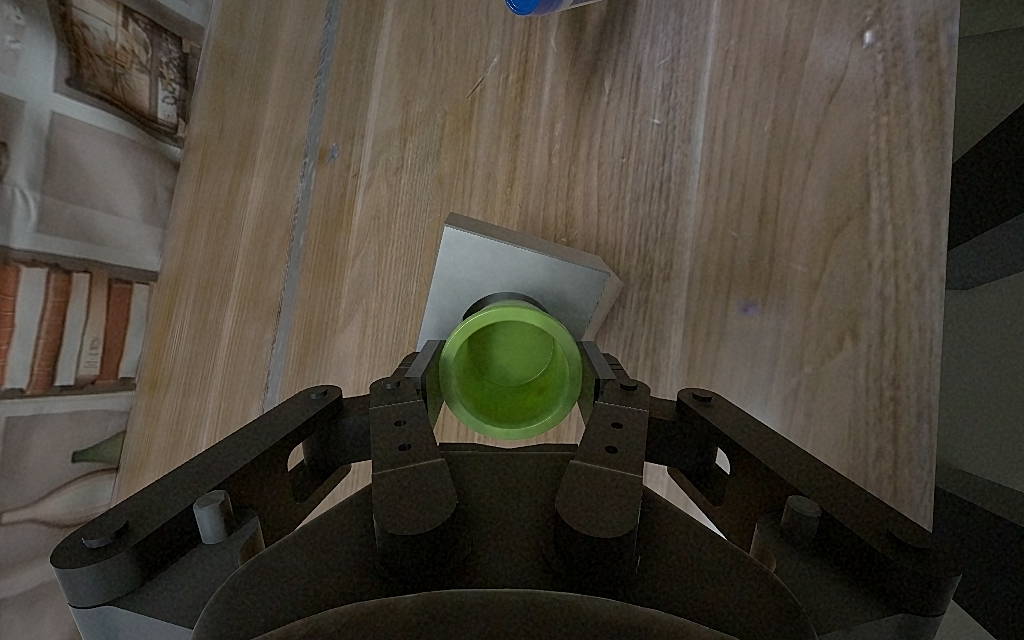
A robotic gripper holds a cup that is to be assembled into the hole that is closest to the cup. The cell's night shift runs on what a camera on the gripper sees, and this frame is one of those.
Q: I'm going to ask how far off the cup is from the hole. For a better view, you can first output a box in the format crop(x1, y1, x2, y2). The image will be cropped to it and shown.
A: crop(400, 250, 600, 450)
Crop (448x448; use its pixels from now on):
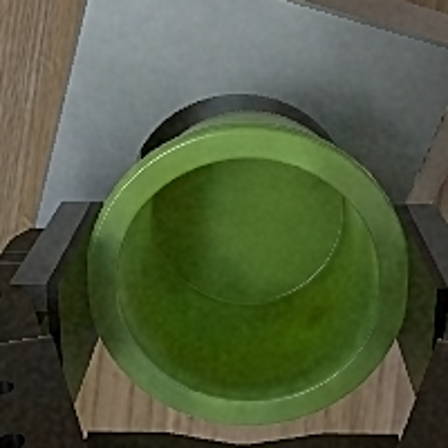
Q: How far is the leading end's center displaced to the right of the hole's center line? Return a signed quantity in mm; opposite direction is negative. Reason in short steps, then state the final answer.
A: Leading end at (248, 209), hole at (239, 194)
Gap along the axis ≈ 6.2 mm
Pushed straight in, it lands at (248, 194)
Its miss has a component of 8.8 px to the right
Scale that way ≈ 4.95 px/mm
Offset = 8.8 / 4.95 = 1.8 mm
So: +1.8
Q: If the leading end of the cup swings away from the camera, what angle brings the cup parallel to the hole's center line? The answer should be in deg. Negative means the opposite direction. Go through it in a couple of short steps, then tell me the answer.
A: If it were straight, the cup would be seen about 30° from end-on
It's seen about 20° from end-on
Its back end leans 30 - 20 = 10° nearer to the camera, so its leading end points further from the camera
So: -10
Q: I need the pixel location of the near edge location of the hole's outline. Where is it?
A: (236, 93)
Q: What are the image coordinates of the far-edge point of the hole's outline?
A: (241, 285)
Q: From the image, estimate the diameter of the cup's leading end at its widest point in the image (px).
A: 206 px
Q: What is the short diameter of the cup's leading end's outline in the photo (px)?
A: 193 px
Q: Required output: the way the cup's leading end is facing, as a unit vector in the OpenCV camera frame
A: [0.00, -0.28, 0.96]
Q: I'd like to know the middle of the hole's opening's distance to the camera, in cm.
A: 17.9 cm
